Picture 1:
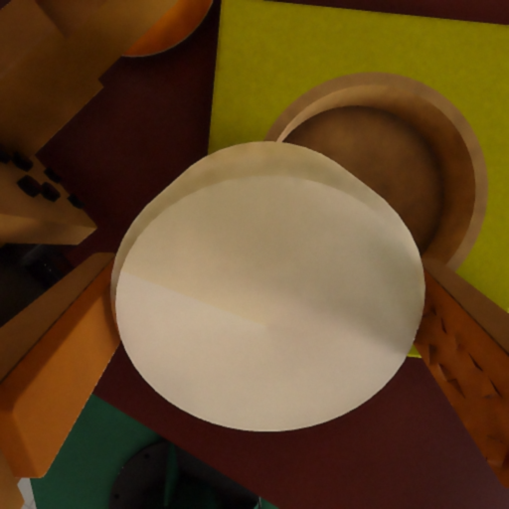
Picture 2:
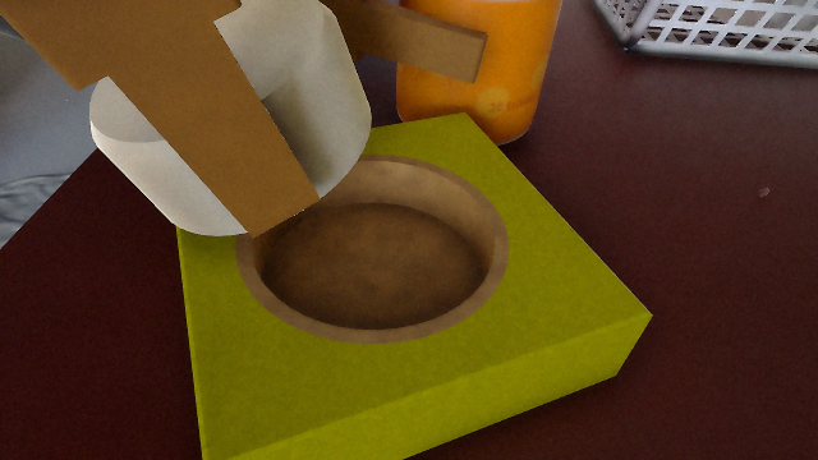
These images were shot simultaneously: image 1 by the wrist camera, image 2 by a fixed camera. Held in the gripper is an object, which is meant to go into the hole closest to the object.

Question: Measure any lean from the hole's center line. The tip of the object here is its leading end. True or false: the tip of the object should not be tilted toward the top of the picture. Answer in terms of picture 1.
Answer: True
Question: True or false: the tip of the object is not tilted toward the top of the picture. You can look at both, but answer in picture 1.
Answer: False
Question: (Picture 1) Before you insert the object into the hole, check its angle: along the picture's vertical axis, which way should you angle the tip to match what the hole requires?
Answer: Down
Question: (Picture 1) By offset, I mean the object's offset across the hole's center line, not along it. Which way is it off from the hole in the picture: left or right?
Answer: Left
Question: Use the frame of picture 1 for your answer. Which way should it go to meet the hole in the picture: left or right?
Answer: Right
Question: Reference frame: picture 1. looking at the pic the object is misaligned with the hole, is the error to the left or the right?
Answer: to the left
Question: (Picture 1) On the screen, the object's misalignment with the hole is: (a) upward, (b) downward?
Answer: (b) downward
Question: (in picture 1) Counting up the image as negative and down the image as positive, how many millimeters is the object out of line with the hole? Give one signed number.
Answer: +15.7 mm
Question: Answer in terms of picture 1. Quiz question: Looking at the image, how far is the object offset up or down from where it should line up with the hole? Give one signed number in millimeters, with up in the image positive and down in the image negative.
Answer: -15.7 mm
